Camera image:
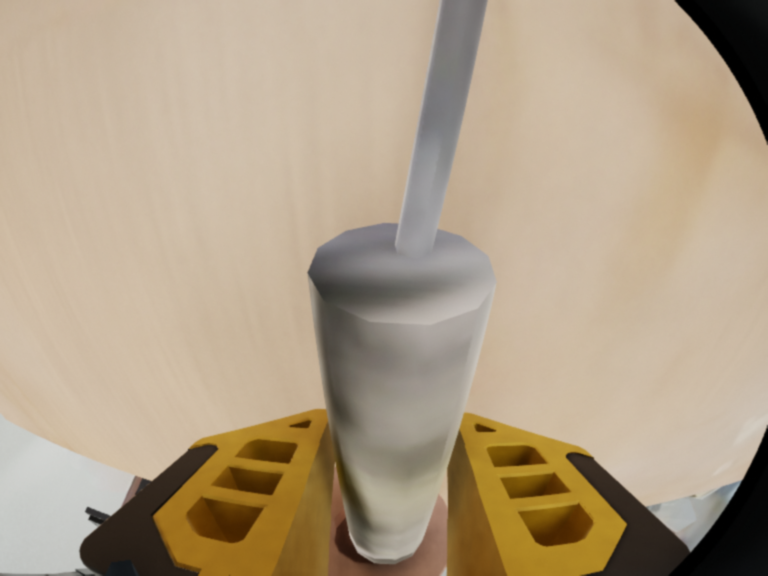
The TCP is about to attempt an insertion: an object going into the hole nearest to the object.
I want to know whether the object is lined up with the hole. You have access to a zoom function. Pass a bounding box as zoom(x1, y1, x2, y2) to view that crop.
zoom(260, 306, 530, 576)
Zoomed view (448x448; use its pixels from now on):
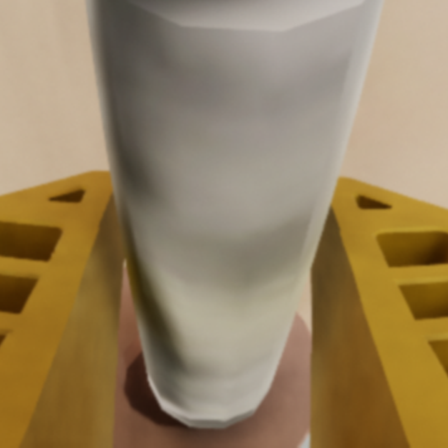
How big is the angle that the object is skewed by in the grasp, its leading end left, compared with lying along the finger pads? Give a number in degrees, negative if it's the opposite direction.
1
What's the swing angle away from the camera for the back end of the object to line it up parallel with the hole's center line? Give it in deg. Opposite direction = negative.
1
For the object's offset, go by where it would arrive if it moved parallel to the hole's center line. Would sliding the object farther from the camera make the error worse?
No
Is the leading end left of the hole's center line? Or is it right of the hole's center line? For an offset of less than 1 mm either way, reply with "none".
Right
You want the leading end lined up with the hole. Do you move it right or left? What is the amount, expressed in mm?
7 mm left
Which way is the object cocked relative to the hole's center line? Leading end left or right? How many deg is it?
1° left
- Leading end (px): [209, 374]
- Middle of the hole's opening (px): [180, 372]
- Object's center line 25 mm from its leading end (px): [214, 335]
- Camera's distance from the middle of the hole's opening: 15.2 cm
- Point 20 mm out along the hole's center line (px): [179, 341]
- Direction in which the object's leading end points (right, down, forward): [-0.03, 0.81, 0.58]
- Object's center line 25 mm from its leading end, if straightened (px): [213, 333]
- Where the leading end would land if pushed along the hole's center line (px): [209, 377]
